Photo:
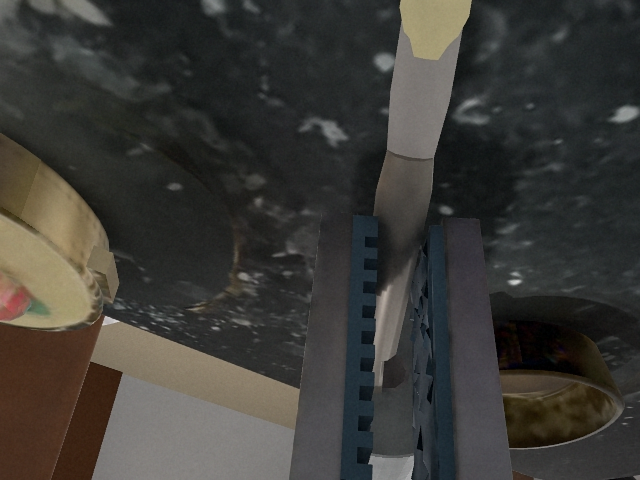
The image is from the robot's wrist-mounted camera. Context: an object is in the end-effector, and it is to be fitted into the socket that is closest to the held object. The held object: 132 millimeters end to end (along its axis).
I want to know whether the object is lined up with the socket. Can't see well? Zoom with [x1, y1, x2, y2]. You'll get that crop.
[300, 310, 470, 480]
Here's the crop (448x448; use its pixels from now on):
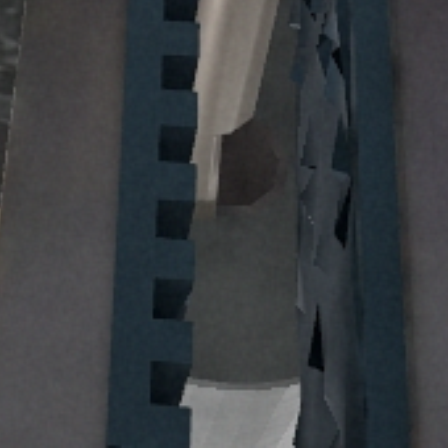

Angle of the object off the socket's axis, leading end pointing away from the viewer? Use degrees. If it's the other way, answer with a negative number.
-4

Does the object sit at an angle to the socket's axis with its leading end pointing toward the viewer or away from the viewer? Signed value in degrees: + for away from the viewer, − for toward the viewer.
-4

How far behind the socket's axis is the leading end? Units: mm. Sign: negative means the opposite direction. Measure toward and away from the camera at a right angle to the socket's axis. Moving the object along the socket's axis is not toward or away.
-7.8

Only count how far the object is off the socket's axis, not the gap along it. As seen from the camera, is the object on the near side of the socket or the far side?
near

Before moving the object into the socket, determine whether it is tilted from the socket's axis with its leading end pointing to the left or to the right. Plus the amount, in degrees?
right, 2°

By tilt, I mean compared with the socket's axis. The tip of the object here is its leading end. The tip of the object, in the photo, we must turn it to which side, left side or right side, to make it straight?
left

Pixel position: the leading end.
(186, 211)

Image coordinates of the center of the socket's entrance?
(227, 161)

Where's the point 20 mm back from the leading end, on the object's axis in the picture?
(202, 109)

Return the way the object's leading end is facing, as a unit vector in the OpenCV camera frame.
[-0.01, 0.64, 0.76]

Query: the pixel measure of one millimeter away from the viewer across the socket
9.2

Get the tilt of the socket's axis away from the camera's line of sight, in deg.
24°

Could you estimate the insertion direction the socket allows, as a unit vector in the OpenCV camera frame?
[-0.02, 0.58, 0.81]

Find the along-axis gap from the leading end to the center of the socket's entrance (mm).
3.5 mm

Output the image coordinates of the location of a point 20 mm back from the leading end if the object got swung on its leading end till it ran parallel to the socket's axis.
(206, 126)

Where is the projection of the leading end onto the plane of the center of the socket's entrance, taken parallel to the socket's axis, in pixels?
(182, 224)

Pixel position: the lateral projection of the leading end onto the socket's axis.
(230, 147)
